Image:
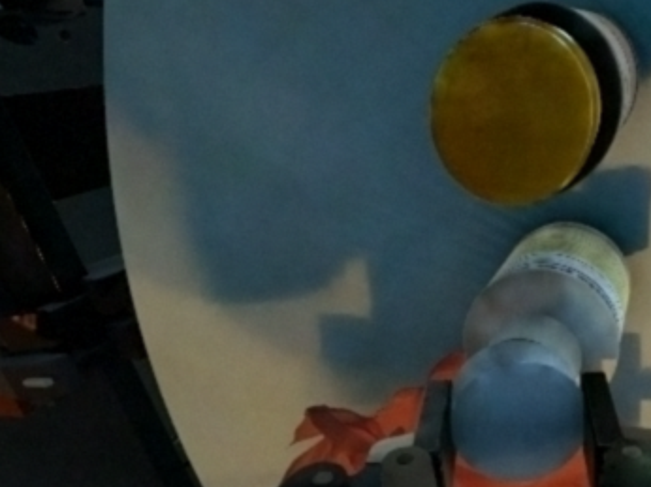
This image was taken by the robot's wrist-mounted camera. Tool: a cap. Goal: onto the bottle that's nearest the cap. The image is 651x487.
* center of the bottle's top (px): (522, 382)
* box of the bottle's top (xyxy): [476, 338, 570, 423]
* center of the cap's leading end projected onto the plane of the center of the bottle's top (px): (522, 382)
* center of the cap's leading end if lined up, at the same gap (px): (514, 400)

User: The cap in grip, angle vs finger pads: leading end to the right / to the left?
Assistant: left

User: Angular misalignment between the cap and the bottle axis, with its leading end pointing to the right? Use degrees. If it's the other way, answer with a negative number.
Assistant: -16.1

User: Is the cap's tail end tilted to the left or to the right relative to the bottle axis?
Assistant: right

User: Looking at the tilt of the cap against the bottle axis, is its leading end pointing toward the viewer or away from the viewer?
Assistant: away

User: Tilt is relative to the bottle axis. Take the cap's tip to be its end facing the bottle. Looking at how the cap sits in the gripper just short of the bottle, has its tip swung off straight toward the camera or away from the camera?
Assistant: Its tip has swung 10.4° away from the camera.

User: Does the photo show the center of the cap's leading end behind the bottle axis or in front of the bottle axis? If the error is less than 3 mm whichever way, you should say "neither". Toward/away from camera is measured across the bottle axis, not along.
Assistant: neither
